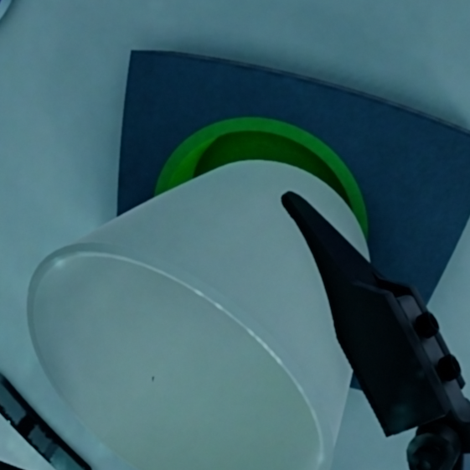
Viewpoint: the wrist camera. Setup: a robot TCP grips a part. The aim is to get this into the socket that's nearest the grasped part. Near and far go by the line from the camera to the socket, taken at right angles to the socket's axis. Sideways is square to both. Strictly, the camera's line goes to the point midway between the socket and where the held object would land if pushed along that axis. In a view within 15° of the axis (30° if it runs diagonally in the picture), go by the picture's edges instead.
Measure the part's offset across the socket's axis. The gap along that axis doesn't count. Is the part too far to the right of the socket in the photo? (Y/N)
Y
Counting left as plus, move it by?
10.3 mm
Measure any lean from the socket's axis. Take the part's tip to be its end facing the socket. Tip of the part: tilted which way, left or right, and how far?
6° to the right
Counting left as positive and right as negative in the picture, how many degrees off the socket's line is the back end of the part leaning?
6°
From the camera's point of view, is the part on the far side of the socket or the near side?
The far side
